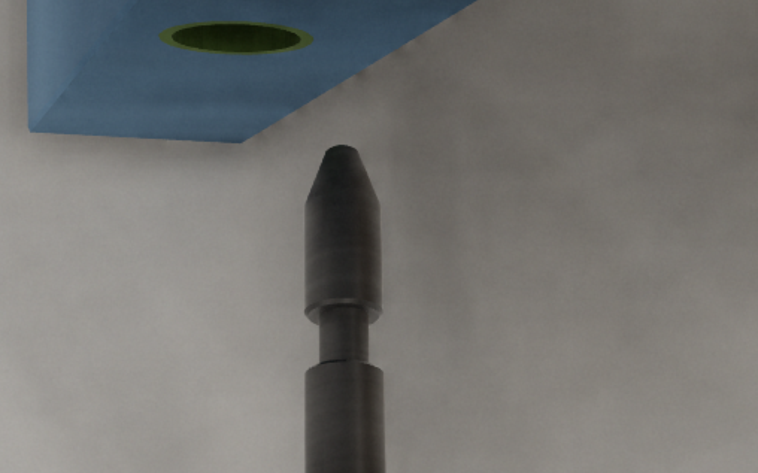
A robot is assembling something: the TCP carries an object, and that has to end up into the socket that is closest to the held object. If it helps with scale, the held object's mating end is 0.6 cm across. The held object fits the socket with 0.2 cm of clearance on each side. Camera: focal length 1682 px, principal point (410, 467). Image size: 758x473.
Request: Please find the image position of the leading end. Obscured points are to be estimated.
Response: (341, 150)
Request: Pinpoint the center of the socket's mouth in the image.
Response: (236, 38)
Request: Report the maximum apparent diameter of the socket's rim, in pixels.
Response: 129 px
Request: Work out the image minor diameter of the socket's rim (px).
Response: 28 px
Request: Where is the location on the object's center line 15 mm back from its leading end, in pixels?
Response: (343, 331)
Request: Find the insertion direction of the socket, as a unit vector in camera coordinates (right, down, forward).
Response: [0.00, -1.00, -0.04]
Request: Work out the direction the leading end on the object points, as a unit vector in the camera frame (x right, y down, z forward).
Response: [-0.02, -0.96, 0.27]
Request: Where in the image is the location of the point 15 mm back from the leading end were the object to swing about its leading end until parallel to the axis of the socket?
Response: (342, 343)
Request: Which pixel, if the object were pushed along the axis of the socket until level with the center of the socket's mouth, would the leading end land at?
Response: (341, 37)
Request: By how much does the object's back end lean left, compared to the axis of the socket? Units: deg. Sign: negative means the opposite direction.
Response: 0
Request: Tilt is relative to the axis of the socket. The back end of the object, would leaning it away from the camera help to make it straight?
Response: Yes
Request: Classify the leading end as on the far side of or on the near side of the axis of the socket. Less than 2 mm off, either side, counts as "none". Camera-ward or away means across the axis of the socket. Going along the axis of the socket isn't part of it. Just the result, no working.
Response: none
